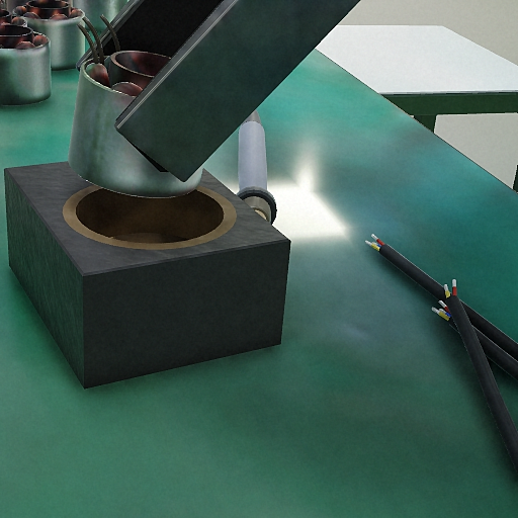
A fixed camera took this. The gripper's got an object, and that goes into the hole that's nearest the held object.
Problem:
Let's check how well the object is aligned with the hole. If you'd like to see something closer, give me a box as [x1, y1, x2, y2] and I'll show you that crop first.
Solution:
[0, 0, 290, 290]
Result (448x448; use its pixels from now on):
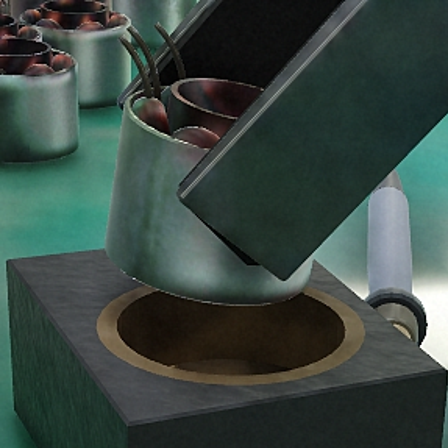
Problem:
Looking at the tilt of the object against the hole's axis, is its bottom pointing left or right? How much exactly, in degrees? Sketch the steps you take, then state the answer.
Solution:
Bottom at [207, 261]
30 mm back along its center line: [230, 131]
If it were straight, that would be at [209, 128]
The difference has a component of 21.1 px right
At about 4.79 px/mm, that's 21.1 / 4.79 = 4.4 mm
Its top leans asin(4.4 / 30) = 8° that way, so its bottom points left
Final answer: left, 8 deg
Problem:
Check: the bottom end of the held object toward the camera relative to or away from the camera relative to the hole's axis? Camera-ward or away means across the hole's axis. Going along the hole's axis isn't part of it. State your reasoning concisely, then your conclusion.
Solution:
Bottom at [207, 261], hole at [232, 325]
Gap along the axis ≈ 11.0 mm
Pushed straight in, it lands at [207, 307]
Its miss has a component of 17.5 px away from the camera
Scale that way ≈ 1.84 px/mm
Offset = 17.5 / 1.84 = 9.5 mm
Final answer: away
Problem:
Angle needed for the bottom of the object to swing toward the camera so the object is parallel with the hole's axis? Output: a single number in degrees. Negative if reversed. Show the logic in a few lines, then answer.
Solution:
Bottom at [207, 261]
30 mm back along its center line: [230, 131]
If it were straight, that would be at [209, 128]
The difference has a component of 0.6 px toward the camera
At about 1.38 px/mm, that's 0.6 / 1.38 = 0.4 mm
Its top leans asin(0.4 / 30) = 1° that way, so its bottom points away from the camera
Final answer: 1
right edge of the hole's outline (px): [345, 328]
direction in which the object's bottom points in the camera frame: [-0.22, 0.87, 0.44]
